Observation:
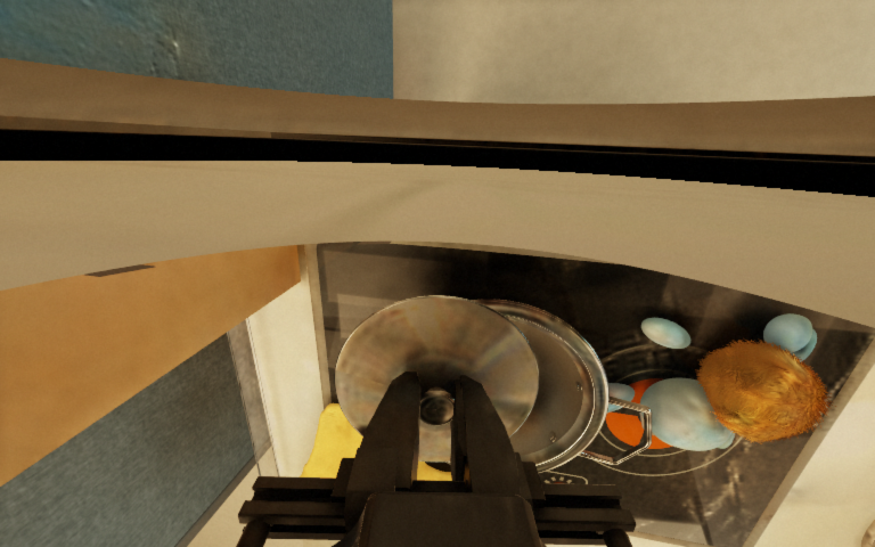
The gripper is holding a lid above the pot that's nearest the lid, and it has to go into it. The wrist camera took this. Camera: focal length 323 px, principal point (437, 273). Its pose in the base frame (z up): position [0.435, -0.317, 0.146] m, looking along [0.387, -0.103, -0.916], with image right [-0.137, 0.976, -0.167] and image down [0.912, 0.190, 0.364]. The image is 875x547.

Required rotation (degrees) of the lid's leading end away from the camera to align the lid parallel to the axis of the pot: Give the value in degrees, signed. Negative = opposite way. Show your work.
If it were straight, the lid would be seen about 42° from end-on
It's seen about 41° from end-on
Its tail end leans 42 - 41 = 1° towards the camera, so its leading end points away from the camera
=> -1

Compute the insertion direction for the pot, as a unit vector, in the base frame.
[0.00, 0.00, -1.00]

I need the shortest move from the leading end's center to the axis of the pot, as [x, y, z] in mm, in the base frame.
[15.8, 25.1, 0.0]

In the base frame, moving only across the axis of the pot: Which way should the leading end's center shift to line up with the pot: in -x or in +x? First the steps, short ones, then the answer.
Move right ≈ 23.9 mm, along [-0.07, 1.00, 0.00]
Move away from the camera ≈ 17.6 mm, along [1.00, 0.07, 0.00]
x: 23.9 × -0.07 + 17.6 × 1.0 = 15.9 mm
=> +x

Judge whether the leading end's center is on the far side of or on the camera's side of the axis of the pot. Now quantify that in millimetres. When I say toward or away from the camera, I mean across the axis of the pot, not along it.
17.6 mm to the camera's side

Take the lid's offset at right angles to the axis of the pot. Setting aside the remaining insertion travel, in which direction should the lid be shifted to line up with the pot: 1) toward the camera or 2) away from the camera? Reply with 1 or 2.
2

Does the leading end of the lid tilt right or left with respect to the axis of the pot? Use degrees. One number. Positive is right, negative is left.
-10

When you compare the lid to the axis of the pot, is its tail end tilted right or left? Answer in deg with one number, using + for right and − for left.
10
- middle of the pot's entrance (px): (490, 398)
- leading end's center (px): (436, 387)
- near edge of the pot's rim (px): (504, 316)
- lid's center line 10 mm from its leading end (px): (436, 405)
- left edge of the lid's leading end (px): (334, 382)
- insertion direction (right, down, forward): [0.17, -0.36, 0.92]
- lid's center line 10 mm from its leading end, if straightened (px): (432, 405)
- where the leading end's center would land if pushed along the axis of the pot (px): (443, 360)
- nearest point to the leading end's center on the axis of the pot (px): (490, 429)
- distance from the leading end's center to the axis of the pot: 29.6 mm
